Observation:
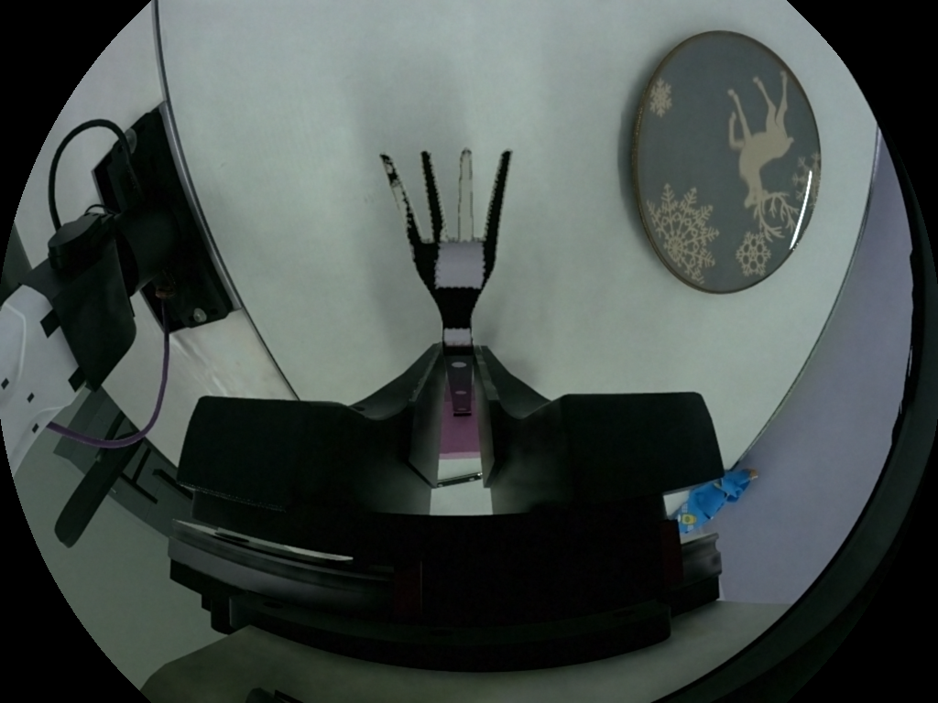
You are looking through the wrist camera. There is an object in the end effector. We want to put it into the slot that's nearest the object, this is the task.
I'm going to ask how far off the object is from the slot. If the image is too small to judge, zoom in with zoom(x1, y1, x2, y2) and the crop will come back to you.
zoom(400, 370, 500, 470)
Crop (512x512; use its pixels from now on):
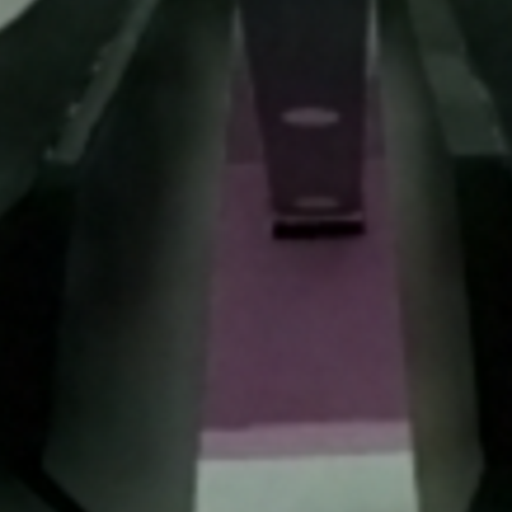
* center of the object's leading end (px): (317, 202)
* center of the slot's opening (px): (315, 214)
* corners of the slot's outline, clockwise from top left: (264, 193), (365, 188), (367, 236), (266, 241)
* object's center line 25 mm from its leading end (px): (315, 162)
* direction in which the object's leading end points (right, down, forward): [-0.01, 0.38, 0.92]
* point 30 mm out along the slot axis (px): (309, 154)
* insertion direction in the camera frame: [0.01, 0.43, 0.90]
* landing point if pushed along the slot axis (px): (317, 203)

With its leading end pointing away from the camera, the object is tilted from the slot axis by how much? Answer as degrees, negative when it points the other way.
3

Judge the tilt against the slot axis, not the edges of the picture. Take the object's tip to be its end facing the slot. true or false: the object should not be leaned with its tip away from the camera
true

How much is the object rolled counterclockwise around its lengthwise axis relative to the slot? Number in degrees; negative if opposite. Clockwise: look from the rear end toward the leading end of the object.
-2

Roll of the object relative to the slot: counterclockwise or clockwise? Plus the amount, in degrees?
2 deg clockwise
